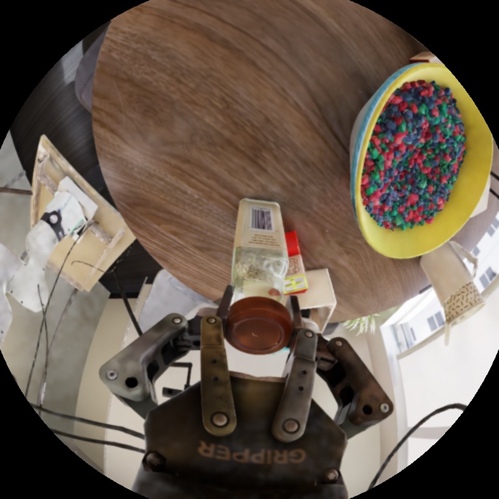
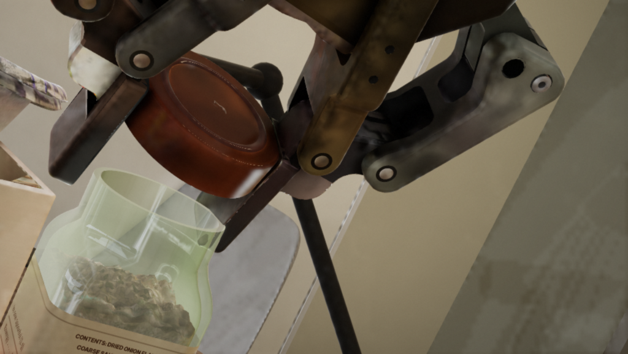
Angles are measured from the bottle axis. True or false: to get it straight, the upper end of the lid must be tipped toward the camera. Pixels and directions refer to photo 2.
False
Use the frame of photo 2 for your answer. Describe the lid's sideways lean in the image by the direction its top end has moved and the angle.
Right, 14°
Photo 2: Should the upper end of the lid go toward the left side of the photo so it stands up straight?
Yes
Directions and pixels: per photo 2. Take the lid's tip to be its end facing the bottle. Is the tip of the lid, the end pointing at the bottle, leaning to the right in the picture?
No
